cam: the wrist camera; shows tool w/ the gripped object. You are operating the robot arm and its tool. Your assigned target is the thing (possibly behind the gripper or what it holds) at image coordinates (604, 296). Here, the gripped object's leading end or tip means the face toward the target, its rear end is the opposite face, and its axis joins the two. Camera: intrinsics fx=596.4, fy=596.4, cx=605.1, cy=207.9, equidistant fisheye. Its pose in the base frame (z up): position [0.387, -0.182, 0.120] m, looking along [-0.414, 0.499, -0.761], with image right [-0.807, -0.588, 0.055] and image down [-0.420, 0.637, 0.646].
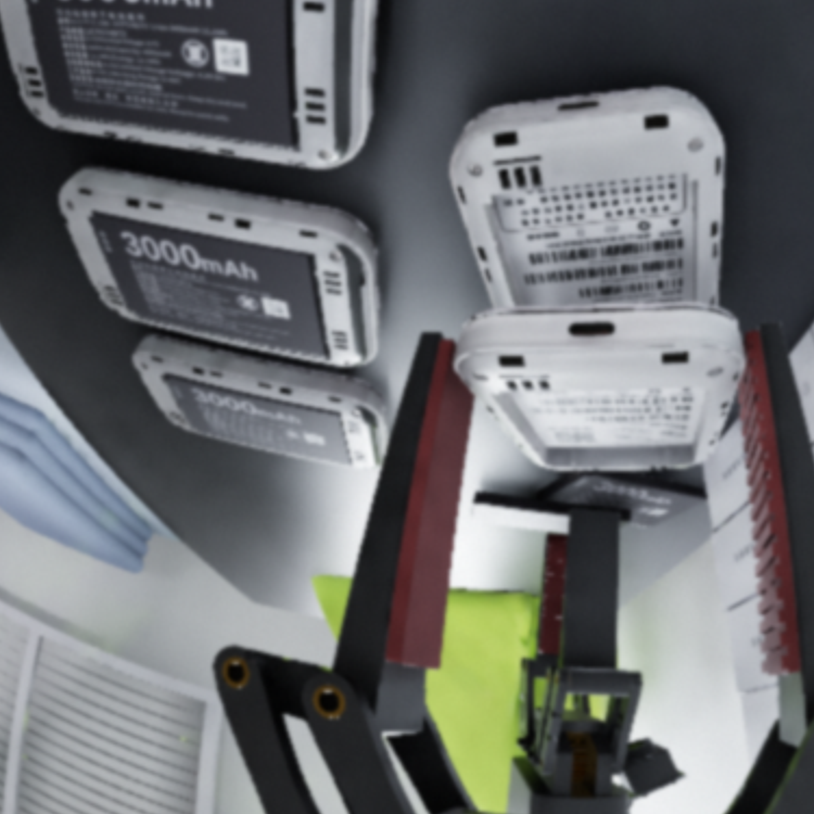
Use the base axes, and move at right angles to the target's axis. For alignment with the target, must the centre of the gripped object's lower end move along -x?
No
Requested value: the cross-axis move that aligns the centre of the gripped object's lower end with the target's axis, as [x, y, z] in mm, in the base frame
[14.6, -18.3, 0.0]
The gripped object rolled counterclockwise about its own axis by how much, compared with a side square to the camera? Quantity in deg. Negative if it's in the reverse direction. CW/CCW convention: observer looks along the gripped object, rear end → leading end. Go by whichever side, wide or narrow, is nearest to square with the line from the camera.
4
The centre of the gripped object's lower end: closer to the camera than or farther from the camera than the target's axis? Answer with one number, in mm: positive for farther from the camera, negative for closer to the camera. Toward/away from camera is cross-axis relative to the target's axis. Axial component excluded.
23.4
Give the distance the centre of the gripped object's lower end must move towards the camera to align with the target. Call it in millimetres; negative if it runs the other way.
23.4
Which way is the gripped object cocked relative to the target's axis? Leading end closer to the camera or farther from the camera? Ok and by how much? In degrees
Closer, 13°
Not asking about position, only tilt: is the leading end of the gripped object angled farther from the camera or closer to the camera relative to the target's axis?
Closer
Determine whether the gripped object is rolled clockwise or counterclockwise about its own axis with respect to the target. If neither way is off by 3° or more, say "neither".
neither
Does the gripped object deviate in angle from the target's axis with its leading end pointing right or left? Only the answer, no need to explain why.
Right
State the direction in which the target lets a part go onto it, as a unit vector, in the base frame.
[0.00, 0.00, -1.00]
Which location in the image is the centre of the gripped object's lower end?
(611, 386)
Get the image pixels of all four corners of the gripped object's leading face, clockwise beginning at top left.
(453, 301), (738, 292), (703, 431), (540, 435)
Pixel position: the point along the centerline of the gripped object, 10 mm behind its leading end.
(611, 420)
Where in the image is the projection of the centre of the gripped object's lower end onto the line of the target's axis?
(607, 336)
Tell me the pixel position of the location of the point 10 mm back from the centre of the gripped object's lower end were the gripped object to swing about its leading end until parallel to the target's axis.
(613, 416)
